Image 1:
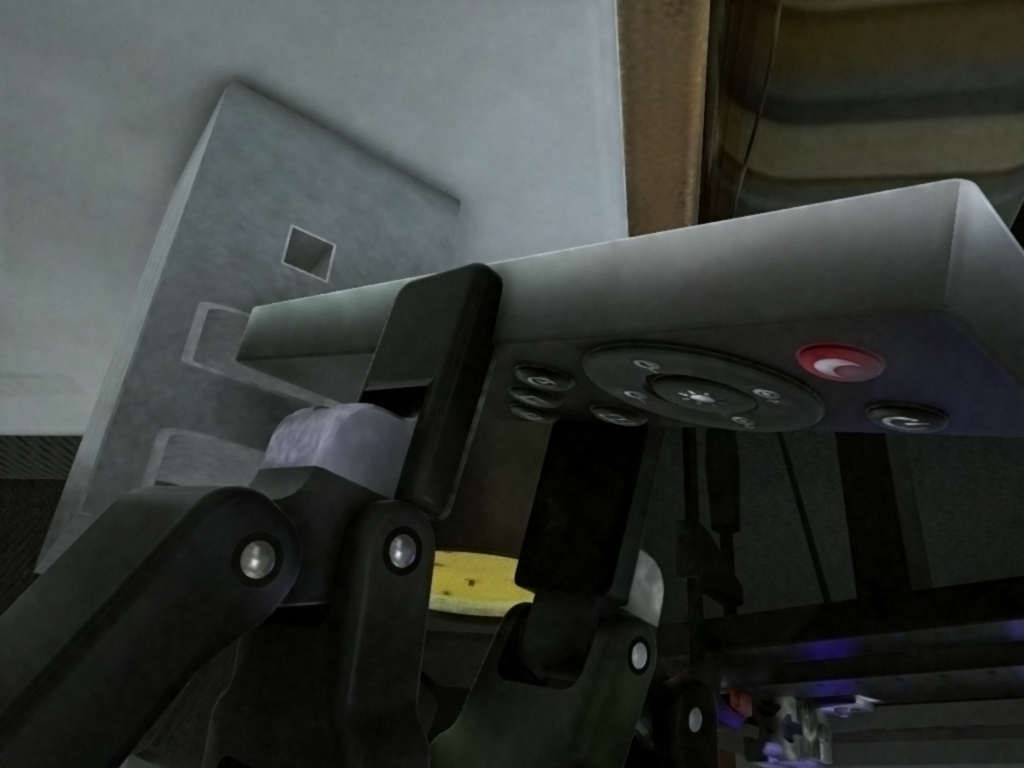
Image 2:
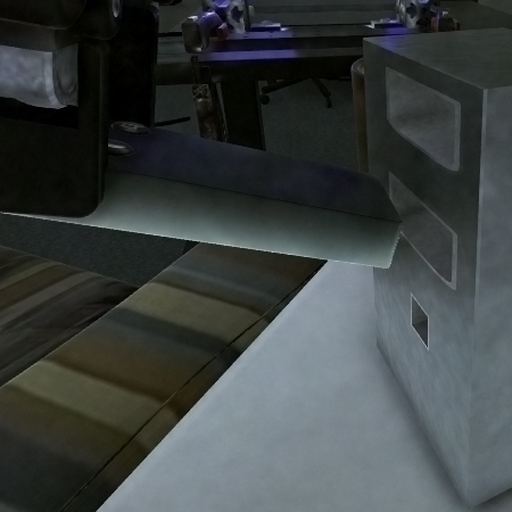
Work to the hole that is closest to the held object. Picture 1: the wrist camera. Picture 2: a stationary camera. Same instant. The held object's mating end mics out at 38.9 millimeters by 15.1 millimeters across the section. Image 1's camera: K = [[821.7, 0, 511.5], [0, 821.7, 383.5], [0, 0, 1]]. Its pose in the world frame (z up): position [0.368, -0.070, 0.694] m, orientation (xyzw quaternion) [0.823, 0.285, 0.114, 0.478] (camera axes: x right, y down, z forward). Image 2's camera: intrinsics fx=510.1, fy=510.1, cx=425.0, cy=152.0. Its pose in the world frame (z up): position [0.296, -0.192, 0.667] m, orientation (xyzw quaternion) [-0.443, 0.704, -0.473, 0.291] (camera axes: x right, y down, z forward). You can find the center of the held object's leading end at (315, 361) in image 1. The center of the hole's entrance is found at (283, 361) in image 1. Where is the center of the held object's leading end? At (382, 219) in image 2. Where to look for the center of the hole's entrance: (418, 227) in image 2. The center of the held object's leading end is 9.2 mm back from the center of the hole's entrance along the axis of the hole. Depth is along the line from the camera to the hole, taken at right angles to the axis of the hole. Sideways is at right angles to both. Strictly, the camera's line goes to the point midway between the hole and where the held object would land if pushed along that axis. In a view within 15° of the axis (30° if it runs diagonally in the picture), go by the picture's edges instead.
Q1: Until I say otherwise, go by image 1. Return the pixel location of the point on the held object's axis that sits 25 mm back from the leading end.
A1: (372, 357)
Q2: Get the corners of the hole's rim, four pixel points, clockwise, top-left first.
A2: (210, 301), (362, 361), (351, 417), (192, 360)
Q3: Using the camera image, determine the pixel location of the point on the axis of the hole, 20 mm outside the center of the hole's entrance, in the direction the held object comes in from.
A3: (316, 326)
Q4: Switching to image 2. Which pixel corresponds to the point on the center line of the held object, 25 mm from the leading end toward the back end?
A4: (297, 204)
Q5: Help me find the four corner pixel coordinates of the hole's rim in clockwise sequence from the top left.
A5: (391, 175), (452, 233), (451, 288), (392, 221)
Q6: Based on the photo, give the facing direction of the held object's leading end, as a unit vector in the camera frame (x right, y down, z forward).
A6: [0.92, 0.21, 0.34]
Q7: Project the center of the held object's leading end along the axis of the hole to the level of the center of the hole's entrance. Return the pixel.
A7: (411, 212)
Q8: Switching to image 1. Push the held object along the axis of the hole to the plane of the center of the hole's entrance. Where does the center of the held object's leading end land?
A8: (300, 375)
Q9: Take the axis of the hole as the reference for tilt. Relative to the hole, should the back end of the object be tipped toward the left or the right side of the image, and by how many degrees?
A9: Toward the left side, 18.2 degrees
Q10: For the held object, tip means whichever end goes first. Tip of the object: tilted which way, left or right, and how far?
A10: 18.2° to the left
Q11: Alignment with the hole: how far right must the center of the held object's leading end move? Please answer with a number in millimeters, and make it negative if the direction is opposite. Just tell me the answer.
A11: -6
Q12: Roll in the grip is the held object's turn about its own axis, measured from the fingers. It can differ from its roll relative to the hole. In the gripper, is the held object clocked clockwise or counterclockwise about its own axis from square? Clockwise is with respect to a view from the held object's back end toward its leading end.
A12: Counterclockwise
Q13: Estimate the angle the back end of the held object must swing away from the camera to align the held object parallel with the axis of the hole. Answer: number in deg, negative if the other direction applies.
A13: 12.6
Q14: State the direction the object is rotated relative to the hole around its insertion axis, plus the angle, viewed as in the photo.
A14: counterclockwise, 2.4°
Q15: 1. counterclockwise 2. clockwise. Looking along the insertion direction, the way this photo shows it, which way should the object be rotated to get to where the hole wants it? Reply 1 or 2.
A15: 2
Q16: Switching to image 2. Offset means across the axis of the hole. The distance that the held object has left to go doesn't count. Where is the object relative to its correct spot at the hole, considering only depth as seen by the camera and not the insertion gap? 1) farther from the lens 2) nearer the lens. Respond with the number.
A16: 1
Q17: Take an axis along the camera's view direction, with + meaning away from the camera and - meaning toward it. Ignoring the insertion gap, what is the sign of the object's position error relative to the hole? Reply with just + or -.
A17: +
